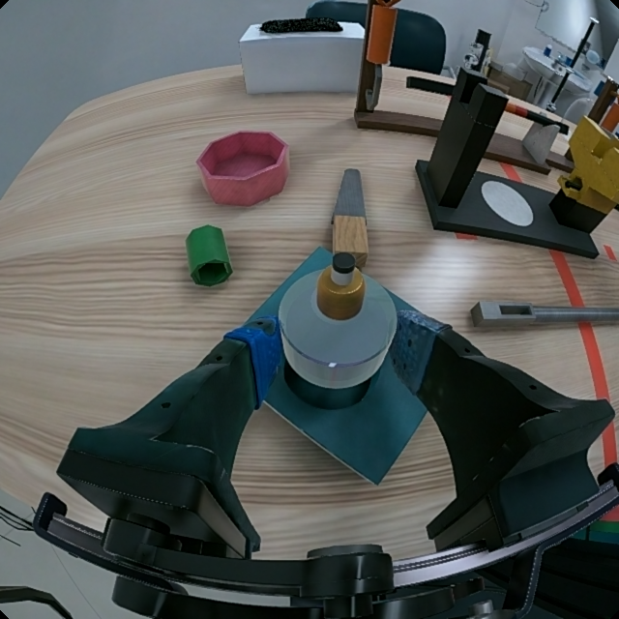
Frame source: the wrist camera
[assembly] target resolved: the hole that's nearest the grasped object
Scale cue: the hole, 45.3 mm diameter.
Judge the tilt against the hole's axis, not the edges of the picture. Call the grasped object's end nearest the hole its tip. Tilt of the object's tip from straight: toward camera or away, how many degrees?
Toward, 9°

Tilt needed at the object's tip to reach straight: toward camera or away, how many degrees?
Away, 9°

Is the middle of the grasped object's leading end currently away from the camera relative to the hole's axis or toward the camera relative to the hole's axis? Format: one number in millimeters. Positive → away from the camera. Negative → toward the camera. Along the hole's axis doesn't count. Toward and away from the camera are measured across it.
5.5

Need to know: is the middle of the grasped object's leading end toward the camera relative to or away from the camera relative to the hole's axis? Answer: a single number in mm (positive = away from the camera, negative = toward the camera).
5.5
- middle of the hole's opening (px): (331, 359)
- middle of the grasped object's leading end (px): (335, 340)
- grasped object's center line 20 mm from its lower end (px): (338, 313)
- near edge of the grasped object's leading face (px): (321, 387)
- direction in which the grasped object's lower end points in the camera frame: [0.01, 0.58, 0.81]
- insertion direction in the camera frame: [-0.01, 0.44, 0.90]
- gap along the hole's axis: 9.6 mm
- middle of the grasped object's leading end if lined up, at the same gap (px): (333, 352)
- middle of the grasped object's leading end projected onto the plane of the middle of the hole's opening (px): (333, 348)
